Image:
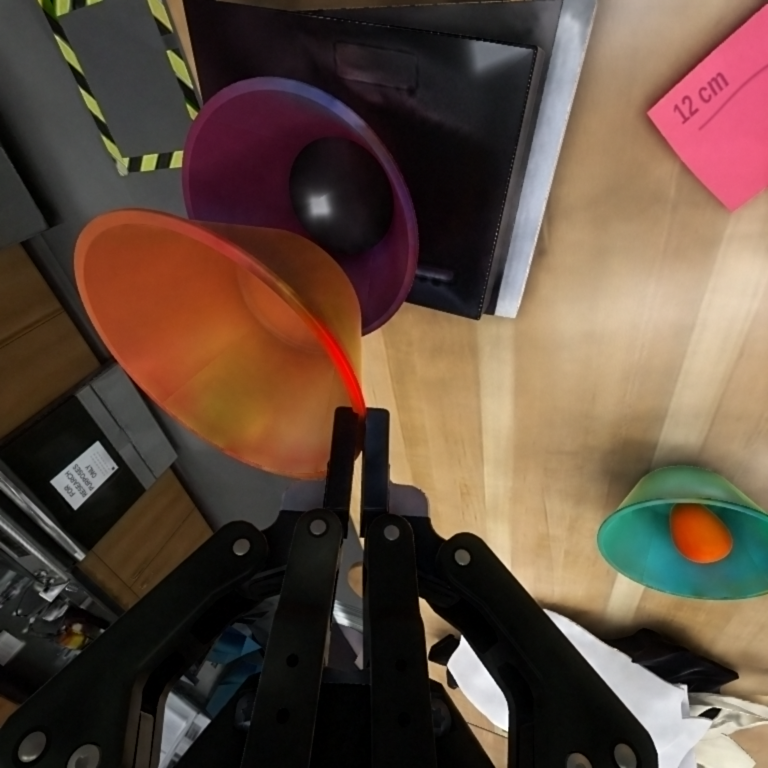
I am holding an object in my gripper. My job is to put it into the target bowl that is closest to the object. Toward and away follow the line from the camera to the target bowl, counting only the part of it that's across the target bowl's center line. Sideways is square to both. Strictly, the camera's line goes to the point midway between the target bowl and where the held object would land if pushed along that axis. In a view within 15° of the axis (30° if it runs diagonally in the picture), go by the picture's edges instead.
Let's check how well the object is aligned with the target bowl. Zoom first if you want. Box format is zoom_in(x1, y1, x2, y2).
zoom_in(20, 0, 490, 470)
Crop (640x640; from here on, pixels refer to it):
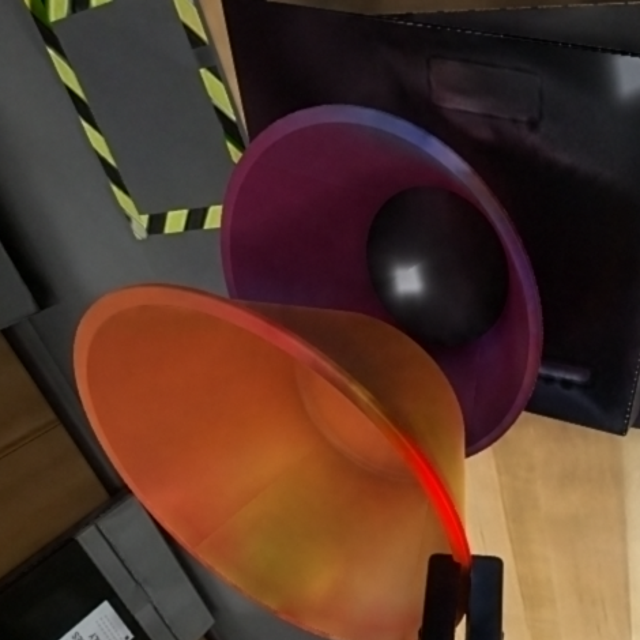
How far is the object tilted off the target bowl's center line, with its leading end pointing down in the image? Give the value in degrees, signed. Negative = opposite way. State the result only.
-0.3
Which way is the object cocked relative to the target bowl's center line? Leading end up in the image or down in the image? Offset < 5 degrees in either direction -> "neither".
neither
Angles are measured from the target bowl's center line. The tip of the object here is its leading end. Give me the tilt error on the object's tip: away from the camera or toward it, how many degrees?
Toward the camera, 5.0°
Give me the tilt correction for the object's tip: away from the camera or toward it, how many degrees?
Away from the camera, 5.0°
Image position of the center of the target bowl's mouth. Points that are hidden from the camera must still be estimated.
(372, 318)
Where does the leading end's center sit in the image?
(379, 402)
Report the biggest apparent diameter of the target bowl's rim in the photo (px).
359 px
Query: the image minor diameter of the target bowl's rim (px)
262 px
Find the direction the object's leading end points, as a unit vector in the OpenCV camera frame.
[0.40, -0.66, 0.64]
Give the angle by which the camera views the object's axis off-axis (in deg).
48.1 degrees
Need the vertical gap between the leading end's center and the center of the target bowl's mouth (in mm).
22.7 mm
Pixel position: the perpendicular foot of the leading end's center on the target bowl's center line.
(337, 345)
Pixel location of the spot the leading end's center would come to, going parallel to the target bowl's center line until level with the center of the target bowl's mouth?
(410, 372)
